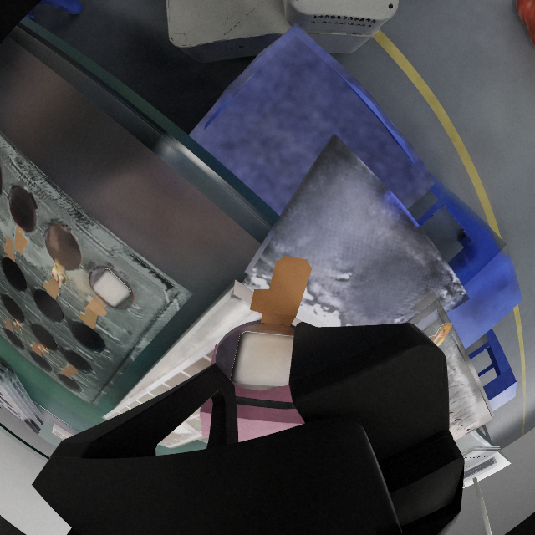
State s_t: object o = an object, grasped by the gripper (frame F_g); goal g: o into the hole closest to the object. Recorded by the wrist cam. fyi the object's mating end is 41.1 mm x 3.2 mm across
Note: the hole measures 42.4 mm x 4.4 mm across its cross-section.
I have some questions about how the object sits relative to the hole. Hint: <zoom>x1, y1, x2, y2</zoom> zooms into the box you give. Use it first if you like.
<zoom>100, 220, 340, 460</zoom>
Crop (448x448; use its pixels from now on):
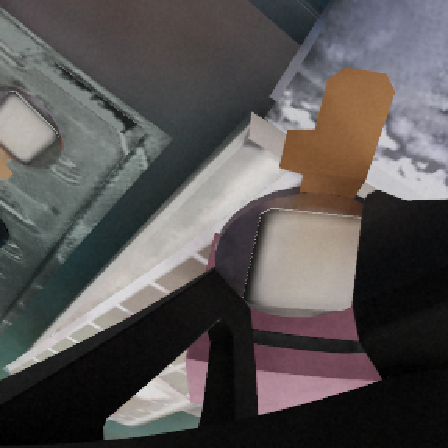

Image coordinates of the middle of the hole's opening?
x=290, y=341

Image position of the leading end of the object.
x=291, y=313

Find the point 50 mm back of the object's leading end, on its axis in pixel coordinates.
x=333, y=160

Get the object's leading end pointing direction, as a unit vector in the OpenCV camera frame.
[-0.19, 0.87, 0.45]

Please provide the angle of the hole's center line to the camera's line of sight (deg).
29 degrees

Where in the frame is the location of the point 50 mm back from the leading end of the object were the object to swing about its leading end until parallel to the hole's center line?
x=324, y=172

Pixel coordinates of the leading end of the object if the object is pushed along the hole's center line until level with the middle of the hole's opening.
x=280, y=358

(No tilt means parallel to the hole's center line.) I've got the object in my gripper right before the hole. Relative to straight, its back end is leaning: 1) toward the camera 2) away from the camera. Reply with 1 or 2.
2

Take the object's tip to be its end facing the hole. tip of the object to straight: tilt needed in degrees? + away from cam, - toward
+5°

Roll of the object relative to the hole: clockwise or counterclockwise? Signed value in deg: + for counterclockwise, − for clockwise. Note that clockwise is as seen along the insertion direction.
+7

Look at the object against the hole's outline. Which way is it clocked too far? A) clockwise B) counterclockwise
B

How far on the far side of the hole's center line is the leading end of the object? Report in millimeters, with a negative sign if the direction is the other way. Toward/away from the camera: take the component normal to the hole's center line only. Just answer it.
-6.8

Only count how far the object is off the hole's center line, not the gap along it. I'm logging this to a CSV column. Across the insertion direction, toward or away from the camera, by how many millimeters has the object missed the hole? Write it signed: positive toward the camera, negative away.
6.8
